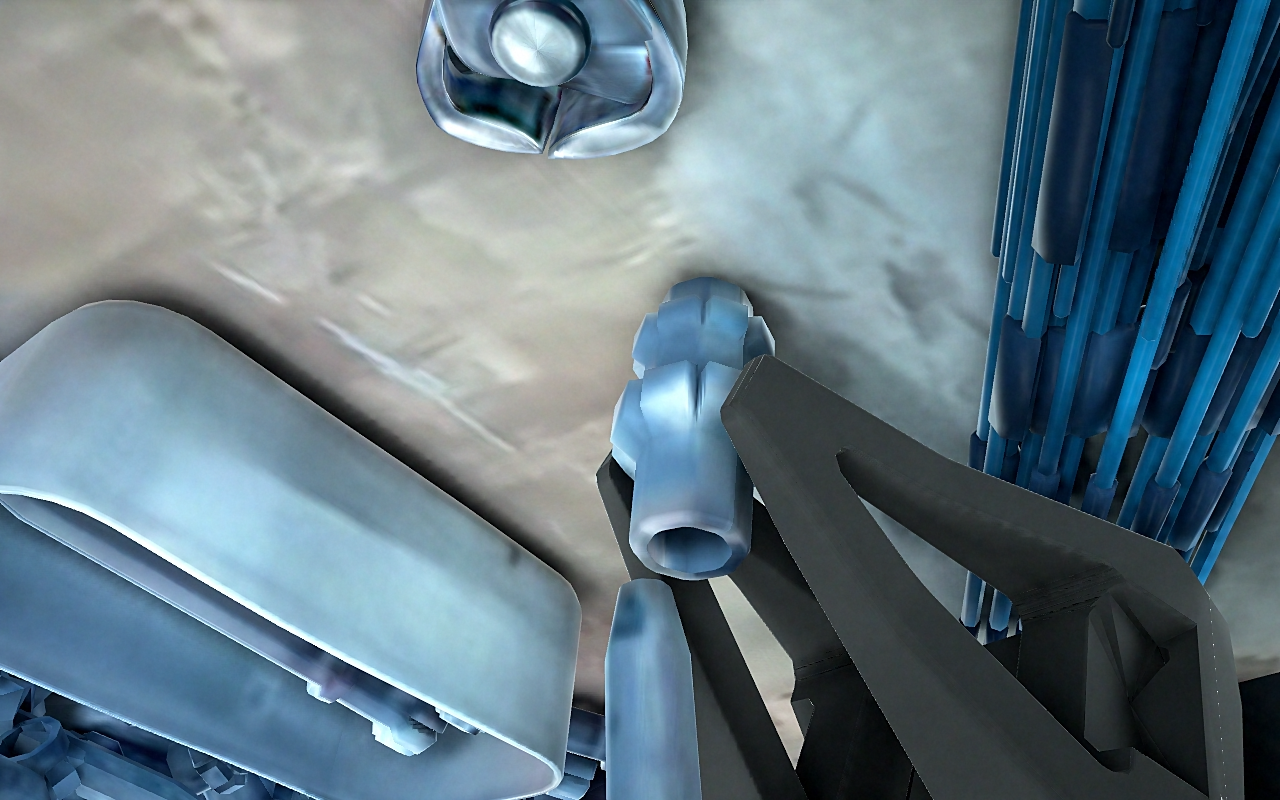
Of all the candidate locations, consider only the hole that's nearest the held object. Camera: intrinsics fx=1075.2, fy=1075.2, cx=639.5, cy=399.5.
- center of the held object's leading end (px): (644, 591)
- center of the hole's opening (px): (689, 550)
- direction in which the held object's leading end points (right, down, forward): [-0.04, -0.77, 0.64]
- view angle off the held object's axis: 61°
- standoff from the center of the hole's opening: 3.6 mm
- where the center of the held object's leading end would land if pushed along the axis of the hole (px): (646, 567)
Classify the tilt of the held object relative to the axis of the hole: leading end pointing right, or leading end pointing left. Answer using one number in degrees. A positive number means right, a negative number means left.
-7
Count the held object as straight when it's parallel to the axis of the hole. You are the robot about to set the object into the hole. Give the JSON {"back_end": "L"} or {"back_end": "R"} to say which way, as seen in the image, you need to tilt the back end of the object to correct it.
{"back_end": "L"}
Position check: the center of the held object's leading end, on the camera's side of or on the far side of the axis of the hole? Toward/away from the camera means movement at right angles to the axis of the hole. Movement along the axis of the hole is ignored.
far side
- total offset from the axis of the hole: 7.1 mm
